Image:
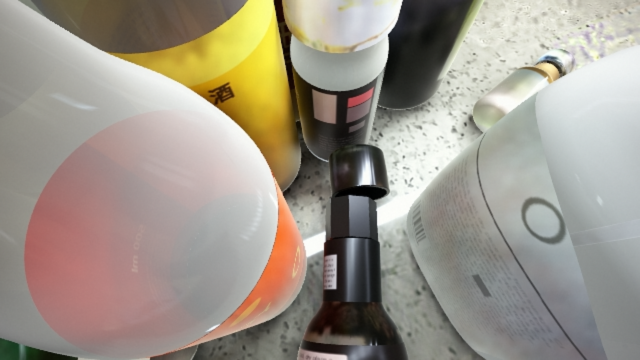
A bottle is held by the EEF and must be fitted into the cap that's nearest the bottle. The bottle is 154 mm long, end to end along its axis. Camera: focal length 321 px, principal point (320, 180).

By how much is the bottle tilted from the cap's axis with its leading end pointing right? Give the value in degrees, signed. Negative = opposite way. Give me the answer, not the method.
5
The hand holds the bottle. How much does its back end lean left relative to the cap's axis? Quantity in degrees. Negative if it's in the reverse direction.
5
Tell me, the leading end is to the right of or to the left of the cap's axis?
left
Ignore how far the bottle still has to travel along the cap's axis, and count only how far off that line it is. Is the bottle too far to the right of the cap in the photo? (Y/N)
N
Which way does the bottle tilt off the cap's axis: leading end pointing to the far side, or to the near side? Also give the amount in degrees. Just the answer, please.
far side, 2 degrees
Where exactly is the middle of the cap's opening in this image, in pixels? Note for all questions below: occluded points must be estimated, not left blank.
(360, 194)
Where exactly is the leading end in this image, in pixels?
(350, 203)
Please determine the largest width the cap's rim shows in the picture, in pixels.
52 px
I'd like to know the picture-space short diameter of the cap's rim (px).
15 px
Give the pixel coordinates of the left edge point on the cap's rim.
(334, 197)
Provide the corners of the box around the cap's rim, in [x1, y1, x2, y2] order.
[334, 186, 386, 202]
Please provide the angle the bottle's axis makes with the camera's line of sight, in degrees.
73 degrees
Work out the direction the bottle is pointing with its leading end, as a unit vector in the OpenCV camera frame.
[0.02, -0.93, 0.35]
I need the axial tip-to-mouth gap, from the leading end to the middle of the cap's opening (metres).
0.0047 m
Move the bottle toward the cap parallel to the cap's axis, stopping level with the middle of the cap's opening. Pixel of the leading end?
(349, 195)
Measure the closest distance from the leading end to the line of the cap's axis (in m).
0.0063 m
